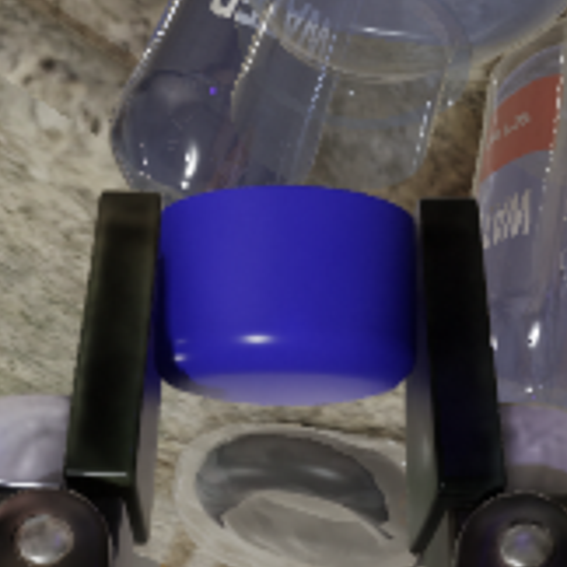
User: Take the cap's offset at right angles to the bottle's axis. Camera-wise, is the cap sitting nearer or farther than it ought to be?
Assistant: farther

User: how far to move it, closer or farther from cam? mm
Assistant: closer, 4.1 mm

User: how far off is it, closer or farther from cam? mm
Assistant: farther, 4.1 mm

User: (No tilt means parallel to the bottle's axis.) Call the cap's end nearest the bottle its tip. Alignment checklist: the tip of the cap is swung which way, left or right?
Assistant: left

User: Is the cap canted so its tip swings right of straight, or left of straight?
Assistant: Left

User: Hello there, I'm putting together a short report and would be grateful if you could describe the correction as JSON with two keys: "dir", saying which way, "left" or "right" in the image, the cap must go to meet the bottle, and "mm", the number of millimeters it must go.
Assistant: {"dir": "right", "mm": 0.9}

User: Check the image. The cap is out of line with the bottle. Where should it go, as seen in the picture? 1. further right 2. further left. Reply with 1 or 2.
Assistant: 1

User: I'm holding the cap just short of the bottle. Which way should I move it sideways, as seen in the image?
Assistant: Right.

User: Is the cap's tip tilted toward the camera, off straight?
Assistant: Yes.

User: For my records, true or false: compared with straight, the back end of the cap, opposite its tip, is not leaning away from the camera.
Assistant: False

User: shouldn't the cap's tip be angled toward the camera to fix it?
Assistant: no
